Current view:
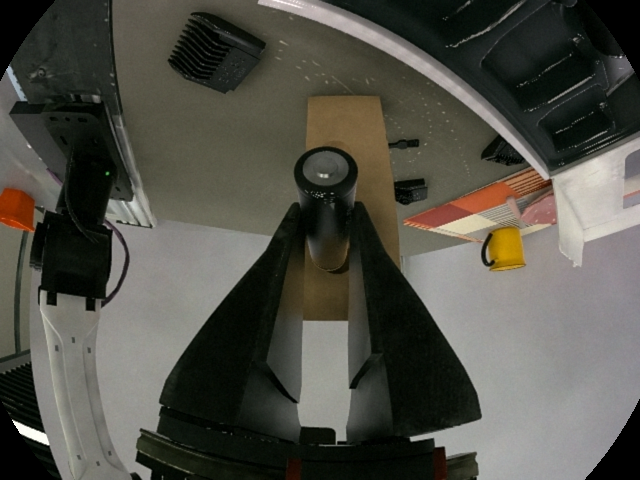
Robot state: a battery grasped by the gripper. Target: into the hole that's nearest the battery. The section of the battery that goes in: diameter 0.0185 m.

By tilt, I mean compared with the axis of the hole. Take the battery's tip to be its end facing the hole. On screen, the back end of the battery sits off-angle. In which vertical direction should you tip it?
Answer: Down
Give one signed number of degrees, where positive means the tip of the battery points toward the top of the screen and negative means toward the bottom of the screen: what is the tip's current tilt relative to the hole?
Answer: -9.1
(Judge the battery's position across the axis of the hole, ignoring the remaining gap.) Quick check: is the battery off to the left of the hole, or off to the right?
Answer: It's off to the left.
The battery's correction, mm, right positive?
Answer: 4.3 mm
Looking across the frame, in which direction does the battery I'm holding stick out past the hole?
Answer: To the left.
